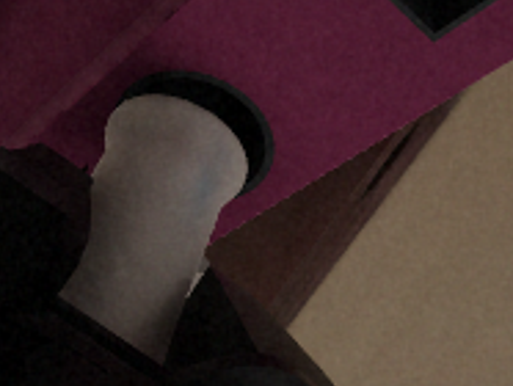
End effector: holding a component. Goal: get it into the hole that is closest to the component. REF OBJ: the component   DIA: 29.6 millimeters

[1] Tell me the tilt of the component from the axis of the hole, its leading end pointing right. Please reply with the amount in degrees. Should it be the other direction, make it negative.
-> 3
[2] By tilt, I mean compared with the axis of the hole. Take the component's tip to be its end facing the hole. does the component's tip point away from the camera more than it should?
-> no
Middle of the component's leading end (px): (176, 148)
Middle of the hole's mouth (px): (191, 139)
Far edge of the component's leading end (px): (161, 190)
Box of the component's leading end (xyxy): [109, 92, 248, 200]
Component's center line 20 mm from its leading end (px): (140, 227)
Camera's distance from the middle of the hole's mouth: 15.5 cm
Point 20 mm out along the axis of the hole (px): (166, 208)
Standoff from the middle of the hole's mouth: 4 mm
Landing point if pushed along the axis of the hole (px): (181, 135)
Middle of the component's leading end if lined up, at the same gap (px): (186, 152)
